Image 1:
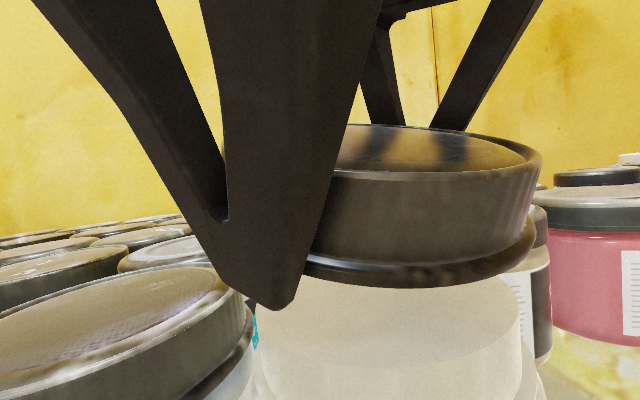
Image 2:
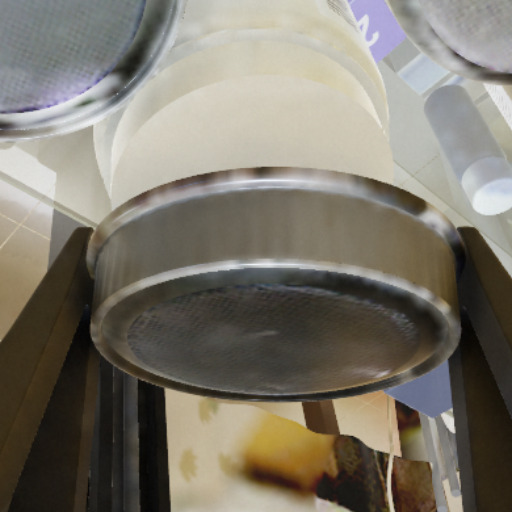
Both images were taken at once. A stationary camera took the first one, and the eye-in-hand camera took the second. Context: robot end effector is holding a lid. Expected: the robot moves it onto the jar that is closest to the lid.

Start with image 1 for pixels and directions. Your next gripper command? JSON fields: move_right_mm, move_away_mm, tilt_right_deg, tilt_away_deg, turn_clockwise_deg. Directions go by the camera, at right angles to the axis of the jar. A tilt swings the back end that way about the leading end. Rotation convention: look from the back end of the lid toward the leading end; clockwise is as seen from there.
{"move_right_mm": 0.4, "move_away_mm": -1.0, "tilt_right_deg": -10, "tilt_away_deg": 15, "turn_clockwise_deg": 0}
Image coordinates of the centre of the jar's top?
[374, 285]
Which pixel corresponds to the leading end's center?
[363, 197]
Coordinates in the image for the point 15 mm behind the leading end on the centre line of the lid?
[368, 138]
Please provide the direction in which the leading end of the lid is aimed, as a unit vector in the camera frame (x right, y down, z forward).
[-0.02, 0.93, 0.36]
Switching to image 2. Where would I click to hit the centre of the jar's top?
[252, 199]
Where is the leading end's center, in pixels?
[271, 273]
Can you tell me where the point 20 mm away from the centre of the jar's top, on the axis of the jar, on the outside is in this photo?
[265, 265]
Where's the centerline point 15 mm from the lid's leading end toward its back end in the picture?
[271, 346]
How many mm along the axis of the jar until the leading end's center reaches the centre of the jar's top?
23.1 mm
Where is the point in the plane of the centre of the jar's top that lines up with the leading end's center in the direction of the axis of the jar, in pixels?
[255, 196]
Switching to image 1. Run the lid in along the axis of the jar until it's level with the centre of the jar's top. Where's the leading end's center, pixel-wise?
[372, 284]
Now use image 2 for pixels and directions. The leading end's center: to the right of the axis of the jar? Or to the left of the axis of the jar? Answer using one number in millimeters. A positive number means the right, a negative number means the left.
0.8
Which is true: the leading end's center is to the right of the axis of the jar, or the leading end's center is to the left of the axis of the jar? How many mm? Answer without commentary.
Right, 0.8 mm
